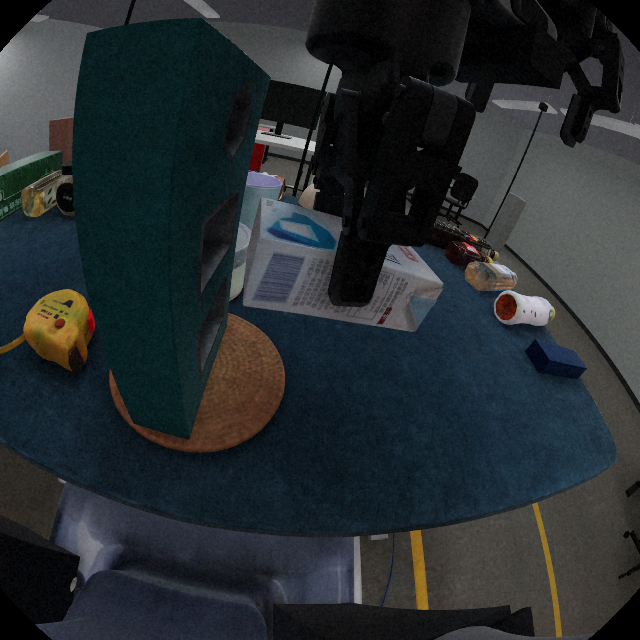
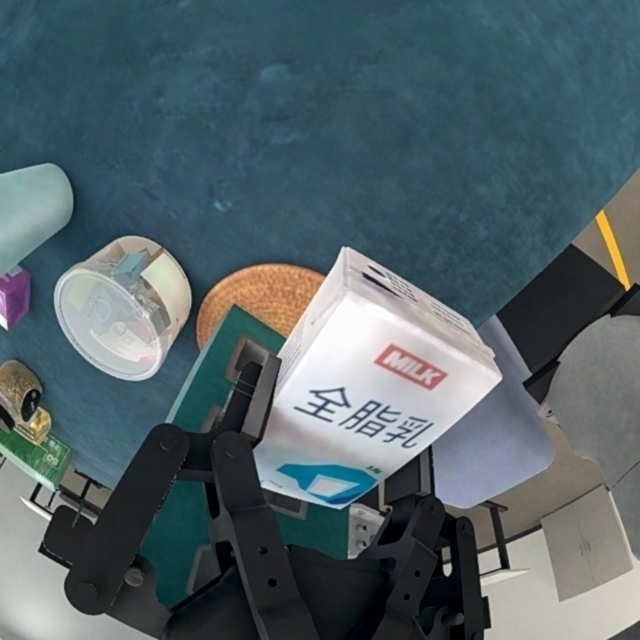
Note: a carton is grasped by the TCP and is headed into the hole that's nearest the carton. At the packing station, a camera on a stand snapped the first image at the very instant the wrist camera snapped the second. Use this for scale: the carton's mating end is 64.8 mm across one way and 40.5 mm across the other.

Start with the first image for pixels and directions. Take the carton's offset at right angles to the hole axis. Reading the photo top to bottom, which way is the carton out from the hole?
Toward the bottom
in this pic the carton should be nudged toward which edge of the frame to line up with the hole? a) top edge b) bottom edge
a
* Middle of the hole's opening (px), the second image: (257, 464)
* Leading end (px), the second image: (289, 462)
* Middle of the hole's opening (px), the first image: (220, 236)
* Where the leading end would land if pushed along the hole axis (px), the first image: (216, 237)
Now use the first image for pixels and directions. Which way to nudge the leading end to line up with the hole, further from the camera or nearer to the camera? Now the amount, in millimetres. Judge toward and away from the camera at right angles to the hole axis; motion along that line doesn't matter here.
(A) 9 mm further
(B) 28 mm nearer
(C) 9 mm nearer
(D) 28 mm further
A
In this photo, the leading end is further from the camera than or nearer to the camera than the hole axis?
Nearer
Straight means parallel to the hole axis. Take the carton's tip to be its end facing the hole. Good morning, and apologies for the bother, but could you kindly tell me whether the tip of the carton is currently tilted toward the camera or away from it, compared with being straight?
Toward
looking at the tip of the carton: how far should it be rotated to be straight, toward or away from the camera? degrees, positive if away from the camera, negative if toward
+10.6°
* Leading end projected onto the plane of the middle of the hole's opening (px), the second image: (269, 474)
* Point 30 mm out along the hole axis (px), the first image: (268, 246)
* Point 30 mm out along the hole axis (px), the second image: (287, 445)
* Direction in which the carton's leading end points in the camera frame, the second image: [-0.49, 0.74, 0.47]
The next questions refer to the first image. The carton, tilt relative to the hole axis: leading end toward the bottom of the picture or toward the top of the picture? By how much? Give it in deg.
1.0° down
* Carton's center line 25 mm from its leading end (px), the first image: (293, 253)
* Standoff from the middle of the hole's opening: 21 mm
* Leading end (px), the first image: (251, 244)
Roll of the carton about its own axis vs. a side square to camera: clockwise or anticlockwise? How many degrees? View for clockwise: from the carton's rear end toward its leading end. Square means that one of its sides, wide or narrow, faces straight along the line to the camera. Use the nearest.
24.8° anticlockwise
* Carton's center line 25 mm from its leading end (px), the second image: (312, 439)
